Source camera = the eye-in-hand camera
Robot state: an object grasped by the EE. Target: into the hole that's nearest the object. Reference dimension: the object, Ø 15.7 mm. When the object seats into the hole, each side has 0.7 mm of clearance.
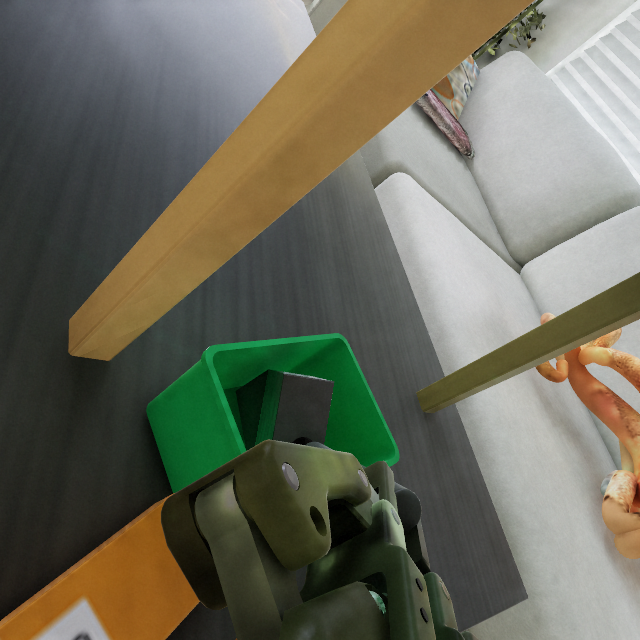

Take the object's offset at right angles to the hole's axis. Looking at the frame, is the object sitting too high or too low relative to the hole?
Too high
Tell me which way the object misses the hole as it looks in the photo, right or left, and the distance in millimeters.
Left, 1.4 millimeters
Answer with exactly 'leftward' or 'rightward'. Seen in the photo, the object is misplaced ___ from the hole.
leftward
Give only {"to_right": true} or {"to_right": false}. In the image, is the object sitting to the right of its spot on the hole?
{"to_right": false}
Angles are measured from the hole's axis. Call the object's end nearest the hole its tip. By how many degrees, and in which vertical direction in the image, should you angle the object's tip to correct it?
2° up
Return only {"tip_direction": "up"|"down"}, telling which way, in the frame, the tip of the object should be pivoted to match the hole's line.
{"tip_direction": "up"}
